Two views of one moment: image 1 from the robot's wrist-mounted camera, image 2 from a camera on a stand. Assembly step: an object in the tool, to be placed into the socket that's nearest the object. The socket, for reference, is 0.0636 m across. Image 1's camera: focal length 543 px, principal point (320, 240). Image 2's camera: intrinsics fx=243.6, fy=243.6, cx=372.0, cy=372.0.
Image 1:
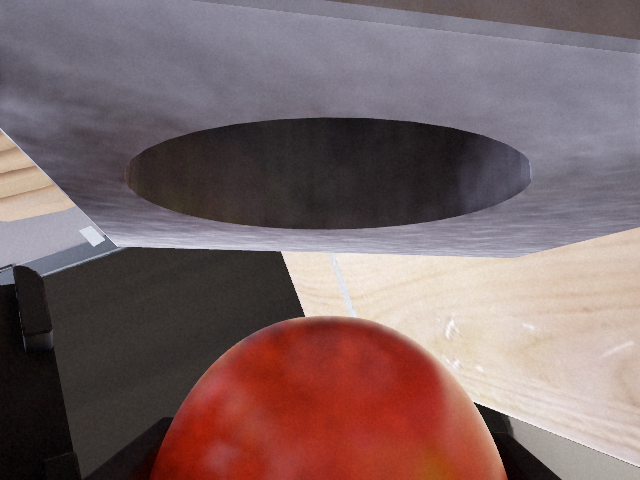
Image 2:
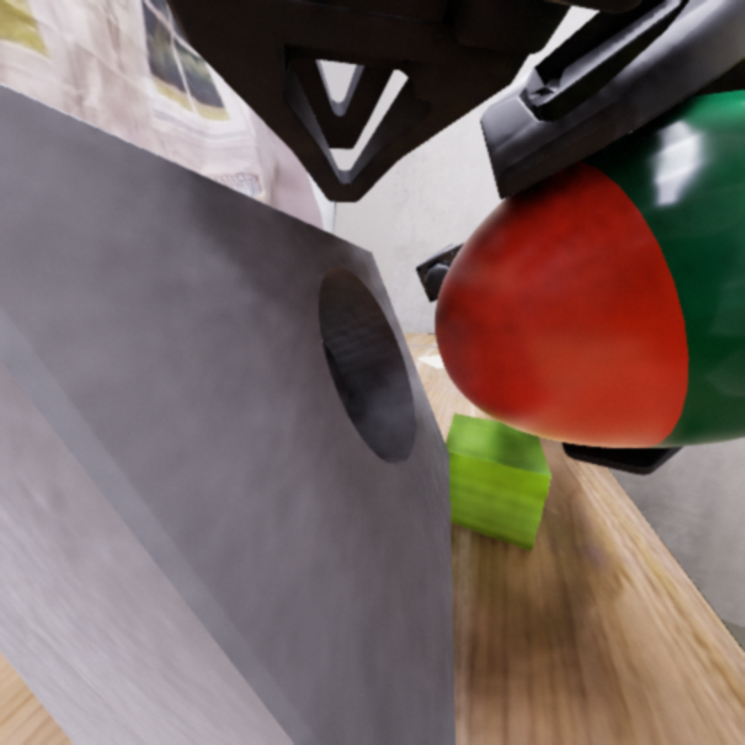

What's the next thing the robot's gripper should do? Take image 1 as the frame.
Shift the object 8.8 mm closer to the camera. Then slide it straight in.
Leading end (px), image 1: (327, 315)
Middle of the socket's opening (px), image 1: (327, 193)
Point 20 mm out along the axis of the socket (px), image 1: (328, 315)
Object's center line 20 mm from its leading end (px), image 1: (328, 435)
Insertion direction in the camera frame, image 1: [0.00, -0.99, 0.17]
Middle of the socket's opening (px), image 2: (380, 362)
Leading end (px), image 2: (440, 355)
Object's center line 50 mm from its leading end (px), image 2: (694, 273)
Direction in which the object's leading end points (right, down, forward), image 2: [-0.88, 0.30, 0.37]
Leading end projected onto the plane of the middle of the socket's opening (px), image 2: (375, 376)
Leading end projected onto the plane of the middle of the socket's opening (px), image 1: (327, 205)
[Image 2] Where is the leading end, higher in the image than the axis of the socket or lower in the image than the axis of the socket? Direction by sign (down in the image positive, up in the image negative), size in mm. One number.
3.7
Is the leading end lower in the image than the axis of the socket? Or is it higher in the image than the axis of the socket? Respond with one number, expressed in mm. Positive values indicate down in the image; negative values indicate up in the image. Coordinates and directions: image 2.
3.7
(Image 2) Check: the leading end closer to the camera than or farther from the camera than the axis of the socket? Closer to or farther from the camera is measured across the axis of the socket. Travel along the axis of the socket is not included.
Closer
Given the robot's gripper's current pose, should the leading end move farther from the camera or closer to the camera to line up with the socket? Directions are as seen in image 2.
Farther
